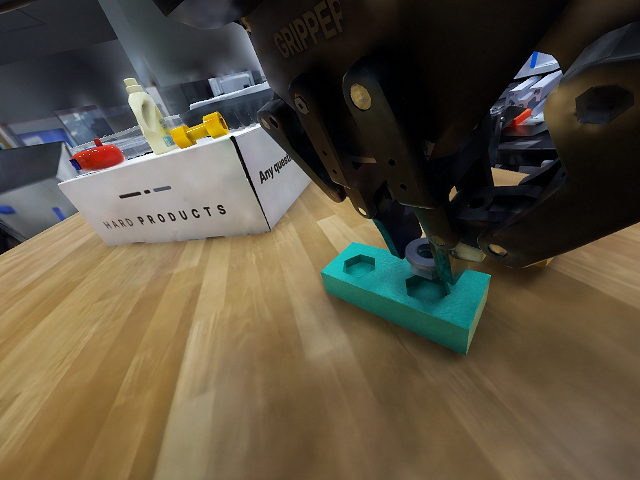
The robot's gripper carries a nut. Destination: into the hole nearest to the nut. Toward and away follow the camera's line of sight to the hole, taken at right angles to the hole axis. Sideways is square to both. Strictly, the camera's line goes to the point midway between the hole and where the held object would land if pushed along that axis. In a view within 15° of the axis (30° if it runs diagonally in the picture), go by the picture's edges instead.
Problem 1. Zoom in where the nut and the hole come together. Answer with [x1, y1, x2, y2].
[370, 240, 470, 340]
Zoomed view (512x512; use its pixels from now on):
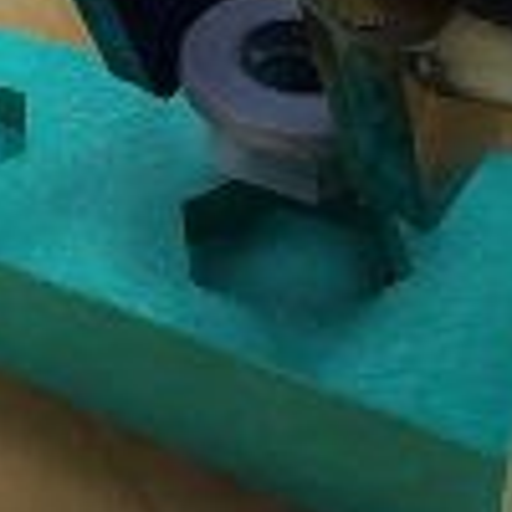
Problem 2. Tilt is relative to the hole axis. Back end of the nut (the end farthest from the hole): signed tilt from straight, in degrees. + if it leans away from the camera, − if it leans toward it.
-4°
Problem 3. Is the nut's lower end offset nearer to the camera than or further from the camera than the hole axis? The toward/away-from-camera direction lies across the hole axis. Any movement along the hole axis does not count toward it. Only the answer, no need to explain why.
Further
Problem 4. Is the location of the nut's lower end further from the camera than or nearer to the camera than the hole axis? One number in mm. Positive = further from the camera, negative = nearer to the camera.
8
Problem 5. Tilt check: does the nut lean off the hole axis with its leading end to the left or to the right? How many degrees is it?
2° left
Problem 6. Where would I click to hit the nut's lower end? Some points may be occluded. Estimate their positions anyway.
(295, 135)
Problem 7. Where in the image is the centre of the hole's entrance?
(291, 238)
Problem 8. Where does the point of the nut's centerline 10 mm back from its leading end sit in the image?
(298, 67)
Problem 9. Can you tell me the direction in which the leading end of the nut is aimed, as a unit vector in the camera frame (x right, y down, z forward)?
[0.23, 0.79, 0.57]
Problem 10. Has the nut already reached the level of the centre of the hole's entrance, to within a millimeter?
No
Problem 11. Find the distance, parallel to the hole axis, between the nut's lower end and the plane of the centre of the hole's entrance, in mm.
8 mm
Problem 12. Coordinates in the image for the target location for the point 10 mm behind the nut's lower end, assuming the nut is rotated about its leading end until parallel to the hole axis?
(295, 63)
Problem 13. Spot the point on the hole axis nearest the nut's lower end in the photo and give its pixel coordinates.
(290, 184)
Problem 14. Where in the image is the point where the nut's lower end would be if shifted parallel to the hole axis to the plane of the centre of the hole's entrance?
(296, 188)
